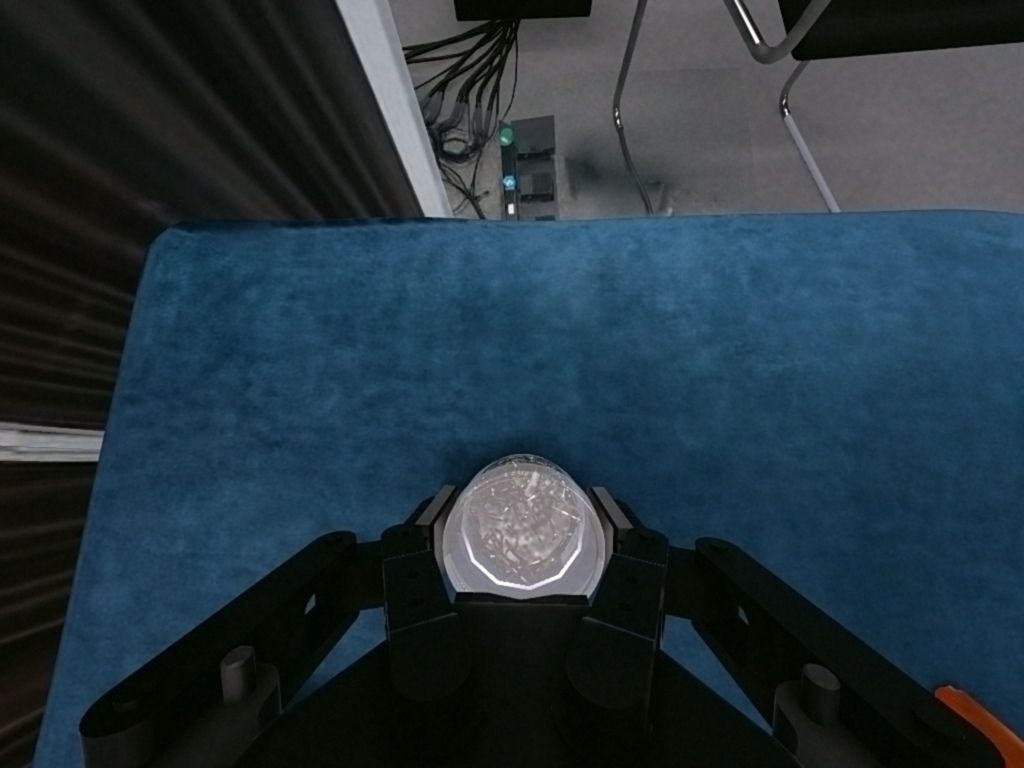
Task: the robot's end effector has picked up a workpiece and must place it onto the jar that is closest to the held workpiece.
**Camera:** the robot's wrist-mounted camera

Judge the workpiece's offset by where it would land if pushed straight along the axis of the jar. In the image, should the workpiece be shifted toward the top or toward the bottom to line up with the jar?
Toward the top
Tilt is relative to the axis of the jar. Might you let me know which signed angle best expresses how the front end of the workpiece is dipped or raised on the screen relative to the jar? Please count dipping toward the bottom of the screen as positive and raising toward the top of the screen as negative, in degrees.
-15°
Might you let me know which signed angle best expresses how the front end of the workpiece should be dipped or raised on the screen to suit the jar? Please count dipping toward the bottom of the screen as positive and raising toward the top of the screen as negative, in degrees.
+15°
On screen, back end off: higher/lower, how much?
Lower, 15°
